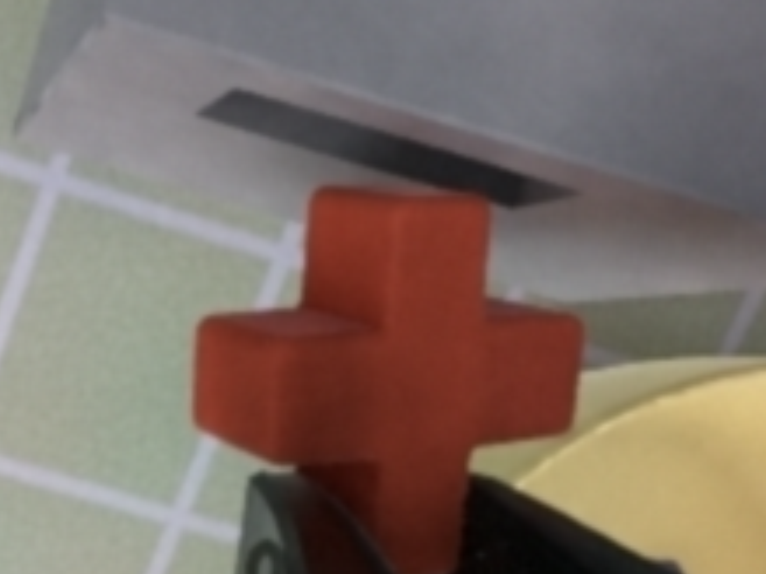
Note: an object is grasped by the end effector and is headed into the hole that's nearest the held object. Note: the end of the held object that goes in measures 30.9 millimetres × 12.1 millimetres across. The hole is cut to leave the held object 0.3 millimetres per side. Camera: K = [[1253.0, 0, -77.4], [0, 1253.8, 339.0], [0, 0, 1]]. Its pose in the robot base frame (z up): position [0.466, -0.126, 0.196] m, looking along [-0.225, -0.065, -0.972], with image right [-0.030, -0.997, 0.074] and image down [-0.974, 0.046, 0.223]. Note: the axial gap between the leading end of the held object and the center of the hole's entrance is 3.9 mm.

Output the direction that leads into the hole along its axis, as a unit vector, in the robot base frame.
[0.92, -0.32, -0.22]
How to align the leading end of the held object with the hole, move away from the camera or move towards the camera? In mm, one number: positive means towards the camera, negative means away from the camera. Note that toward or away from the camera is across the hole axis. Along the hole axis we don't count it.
-5
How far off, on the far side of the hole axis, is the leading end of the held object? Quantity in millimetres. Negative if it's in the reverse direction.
-5
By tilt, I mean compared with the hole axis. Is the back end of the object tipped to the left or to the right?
right
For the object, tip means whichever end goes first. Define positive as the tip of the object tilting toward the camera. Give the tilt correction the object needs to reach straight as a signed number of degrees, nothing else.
-18
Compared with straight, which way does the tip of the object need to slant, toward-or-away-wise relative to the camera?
Away from the camera
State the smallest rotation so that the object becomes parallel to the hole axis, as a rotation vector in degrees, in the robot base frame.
[0, 12, -17]
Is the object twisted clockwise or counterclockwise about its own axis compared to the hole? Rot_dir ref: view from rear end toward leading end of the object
clockwise
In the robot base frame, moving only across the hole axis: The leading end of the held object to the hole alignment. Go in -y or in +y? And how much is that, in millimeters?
0 mm
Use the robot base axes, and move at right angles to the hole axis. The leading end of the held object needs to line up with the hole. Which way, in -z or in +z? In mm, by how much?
5 mm -z
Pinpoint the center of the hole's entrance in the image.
(381,152)
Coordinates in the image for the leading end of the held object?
(398,188)
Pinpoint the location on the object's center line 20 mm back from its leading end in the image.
(381,417)
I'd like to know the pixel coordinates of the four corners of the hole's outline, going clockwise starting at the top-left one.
(193,115), (235,86), (590,192), (510,210)
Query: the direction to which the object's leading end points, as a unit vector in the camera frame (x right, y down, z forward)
[-0.01, -0.98, -0.21]
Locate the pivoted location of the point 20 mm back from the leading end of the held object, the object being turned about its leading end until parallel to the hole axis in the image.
(335,416)
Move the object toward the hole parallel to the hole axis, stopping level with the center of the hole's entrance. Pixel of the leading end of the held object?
(410,143)
